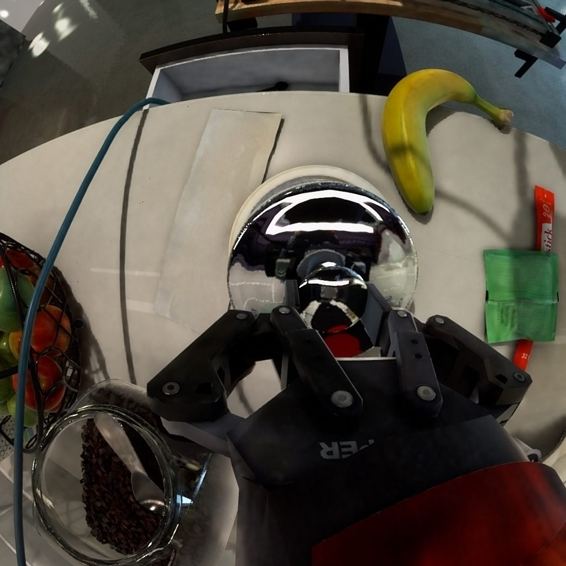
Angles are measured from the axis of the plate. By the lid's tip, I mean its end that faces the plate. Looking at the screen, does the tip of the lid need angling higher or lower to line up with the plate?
Lower
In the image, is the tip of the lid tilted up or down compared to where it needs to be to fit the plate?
up
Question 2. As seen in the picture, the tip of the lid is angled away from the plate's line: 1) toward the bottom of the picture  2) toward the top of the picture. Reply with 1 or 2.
2
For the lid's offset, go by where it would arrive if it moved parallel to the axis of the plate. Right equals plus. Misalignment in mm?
6.0 mm
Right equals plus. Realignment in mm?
-6.0 mm
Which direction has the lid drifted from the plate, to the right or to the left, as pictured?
It has drifted to the right.
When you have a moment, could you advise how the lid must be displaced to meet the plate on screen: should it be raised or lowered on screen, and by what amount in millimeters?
Raised, 21.0 mm
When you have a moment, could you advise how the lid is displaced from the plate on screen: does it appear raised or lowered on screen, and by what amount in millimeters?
Lowered, 21.0 mm
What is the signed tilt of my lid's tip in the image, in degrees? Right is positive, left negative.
-8°
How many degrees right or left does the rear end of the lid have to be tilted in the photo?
8° left.
